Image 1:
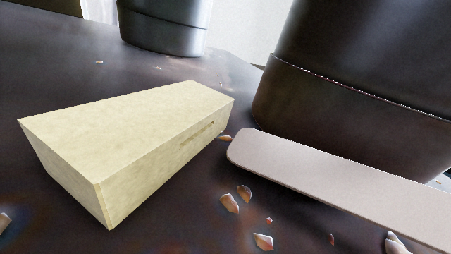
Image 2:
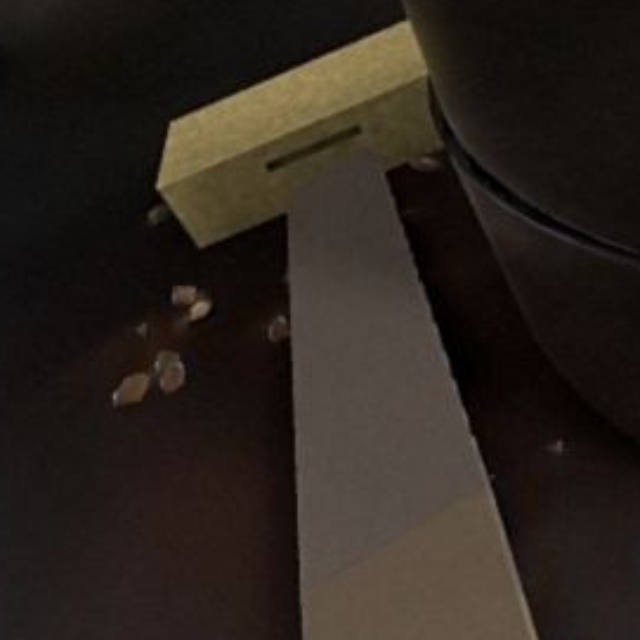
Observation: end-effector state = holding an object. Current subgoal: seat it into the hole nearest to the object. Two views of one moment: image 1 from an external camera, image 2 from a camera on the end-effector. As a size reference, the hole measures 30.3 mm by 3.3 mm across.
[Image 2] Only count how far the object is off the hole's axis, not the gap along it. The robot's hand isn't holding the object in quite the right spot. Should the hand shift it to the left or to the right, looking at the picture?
It should shift it to the left.
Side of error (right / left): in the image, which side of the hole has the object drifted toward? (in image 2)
Right
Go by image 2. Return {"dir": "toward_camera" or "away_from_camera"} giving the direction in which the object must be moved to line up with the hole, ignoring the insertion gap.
{"dir": "away_from_camera"}
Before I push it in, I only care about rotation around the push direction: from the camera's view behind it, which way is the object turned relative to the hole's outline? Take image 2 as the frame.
Counterclockwise
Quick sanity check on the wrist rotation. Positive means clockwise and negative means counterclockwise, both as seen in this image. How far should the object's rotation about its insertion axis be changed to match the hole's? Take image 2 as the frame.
8°
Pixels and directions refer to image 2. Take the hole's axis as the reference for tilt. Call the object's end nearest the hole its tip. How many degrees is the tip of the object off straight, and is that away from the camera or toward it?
7°, away from the camera
